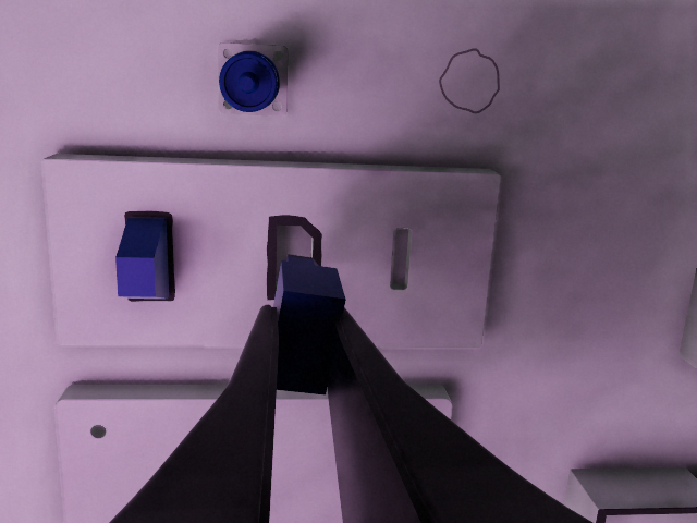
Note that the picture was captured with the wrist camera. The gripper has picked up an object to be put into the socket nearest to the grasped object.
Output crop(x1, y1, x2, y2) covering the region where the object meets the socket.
crop(210, 210, 380, 380)
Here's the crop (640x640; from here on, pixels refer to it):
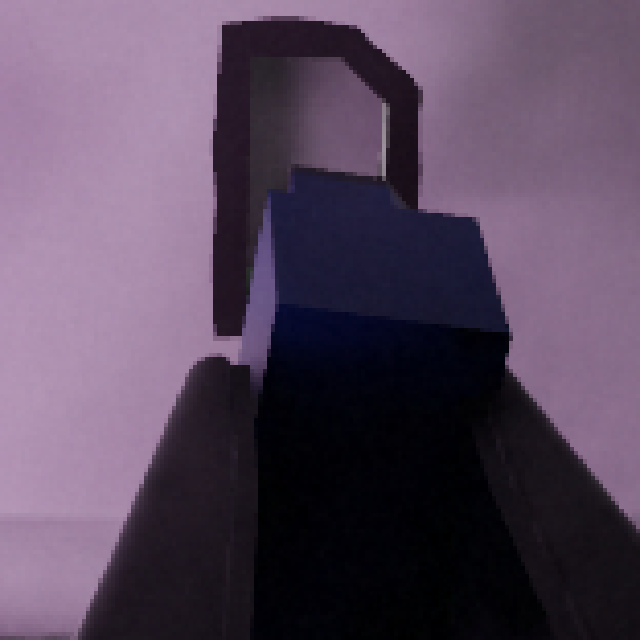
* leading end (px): (332,300)
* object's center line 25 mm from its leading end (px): (356,493)
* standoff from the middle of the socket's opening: 2.47 cm
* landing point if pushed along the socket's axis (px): (324,185)
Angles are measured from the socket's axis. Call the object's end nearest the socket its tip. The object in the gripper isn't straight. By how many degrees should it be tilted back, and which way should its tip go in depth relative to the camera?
4°, tip away from the camera
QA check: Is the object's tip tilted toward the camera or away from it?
The tip is tilted 4° toward the camera.
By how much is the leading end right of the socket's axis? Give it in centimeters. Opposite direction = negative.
0.05
